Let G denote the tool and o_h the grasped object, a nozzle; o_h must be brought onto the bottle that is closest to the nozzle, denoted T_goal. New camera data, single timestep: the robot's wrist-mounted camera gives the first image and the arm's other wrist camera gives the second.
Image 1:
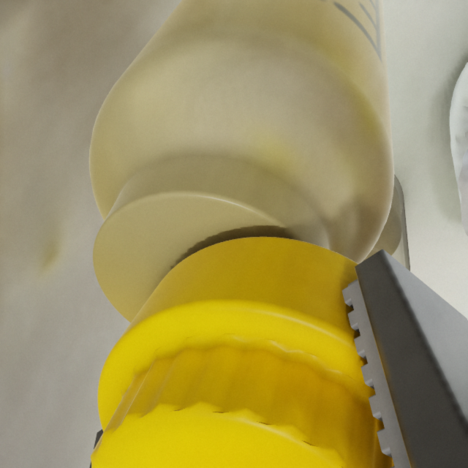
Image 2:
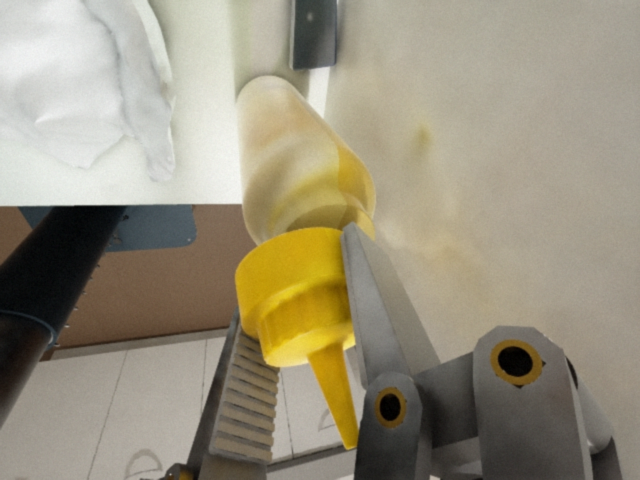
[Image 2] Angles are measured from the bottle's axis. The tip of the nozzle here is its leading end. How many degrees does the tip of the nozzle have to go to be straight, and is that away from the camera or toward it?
14.8°, away from the camera
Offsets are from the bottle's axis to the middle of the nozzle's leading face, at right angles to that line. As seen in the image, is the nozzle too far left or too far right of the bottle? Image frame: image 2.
Too far left
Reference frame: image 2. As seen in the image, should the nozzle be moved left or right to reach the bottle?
Right
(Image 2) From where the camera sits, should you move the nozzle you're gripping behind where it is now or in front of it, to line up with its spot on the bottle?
Behind
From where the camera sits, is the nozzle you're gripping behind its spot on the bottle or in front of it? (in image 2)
In front
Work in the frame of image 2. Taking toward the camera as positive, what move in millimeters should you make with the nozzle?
-7.3 mm
